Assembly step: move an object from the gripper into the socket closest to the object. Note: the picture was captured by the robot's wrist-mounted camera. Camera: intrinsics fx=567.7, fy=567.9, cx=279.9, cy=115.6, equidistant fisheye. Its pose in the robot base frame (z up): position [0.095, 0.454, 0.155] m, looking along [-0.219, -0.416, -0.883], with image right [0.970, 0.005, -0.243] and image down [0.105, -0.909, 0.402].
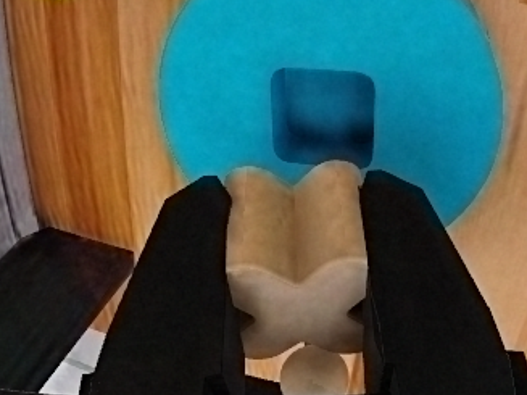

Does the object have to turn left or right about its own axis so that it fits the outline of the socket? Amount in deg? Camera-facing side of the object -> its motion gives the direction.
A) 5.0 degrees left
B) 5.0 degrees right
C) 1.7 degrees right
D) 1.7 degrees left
C

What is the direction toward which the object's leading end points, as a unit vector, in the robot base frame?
[-0.25, 0.14, -0.96]

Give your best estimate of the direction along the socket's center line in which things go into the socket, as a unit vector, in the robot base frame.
[0.00, 0.00, -1.00]

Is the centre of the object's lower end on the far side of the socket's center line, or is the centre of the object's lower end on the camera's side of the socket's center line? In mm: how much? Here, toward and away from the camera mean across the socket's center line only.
2.5 mm to the far side

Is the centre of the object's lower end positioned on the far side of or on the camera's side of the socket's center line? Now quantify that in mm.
2.5 mm to the far side

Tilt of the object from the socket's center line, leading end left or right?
Left

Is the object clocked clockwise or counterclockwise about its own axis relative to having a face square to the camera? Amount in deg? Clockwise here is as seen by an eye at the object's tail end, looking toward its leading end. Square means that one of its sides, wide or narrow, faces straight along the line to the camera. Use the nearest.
1.8 degrees counterclockwise

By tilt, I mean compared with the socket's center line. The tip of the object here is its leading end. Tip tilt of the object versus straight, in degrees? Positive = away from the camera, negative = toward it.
-3.5°

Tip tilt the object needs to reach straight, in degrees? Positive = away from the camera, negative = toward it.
+3.5°

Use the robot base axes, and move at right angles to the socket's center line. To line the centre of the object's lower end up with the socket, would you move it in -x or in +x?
-x
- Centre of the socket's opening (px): (322, 119)
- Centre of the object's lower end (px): (295, 215)
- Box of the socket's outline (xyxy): [269, 66, 375, 170]
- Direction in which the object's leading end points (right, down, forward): [-0.01, -0.54, 0.84]
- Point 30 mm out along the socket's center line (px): (296, 179)
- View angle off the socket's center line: 26.4 degrees

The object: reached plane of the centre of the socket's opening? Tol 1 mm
No
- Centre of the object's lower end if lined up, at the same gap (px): (286, 200)
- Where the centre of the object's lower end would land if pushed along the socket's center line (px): (328, 131)
